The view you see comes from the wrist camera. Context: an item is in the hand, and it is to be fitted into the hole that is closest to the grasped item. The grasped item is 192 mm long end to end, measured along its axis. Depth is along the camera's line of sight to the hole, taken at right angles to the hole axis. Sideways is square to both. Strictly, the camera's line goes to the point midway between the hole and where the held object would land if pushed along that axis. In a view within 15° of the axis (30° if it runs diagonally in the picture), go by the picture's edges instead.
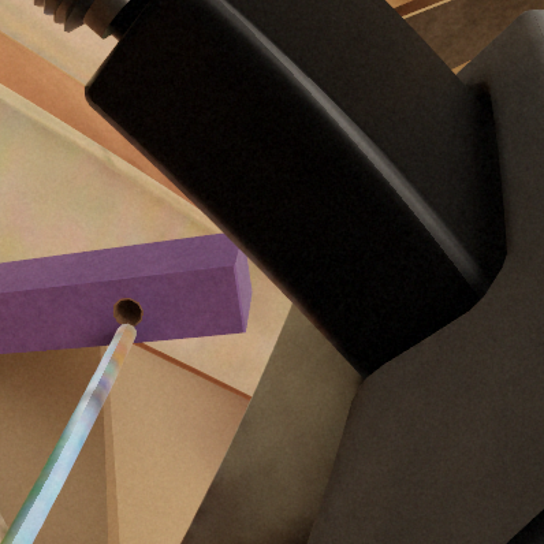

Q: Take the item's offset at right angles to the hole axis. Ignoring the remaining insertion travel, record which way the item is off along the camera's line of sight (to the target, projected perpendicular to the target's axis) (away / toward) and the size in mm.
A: Away, 5.0 mm

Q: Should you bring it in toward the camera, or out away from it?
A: In toward the camera

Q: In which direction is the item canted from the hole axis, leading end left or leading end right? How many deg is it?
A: 0°

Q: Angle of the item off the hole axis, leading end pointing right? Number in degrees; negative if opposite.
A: 0

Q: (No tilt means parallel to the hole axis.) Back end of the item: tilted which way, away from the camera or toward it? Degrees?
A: Toward the camera, 2°

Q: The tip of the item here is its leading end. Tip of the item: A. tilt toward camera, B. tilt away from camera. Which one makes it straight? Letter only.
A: A

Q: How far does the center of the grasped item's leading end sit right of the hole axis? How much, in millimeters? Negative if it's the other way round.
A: 2.8

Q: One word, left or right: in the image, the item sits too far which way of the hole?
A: right
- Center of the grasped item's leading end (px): [128, 330]
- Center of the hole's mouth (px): [128, 312]
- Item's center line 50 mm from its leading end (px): [91, 403]
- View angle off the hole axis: 27°
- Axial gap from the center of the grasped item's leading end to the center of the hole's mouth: 1.9 mm
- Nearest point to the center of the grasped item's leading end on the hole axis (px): [126, 314]
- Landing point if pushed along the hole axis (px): [129, 328]
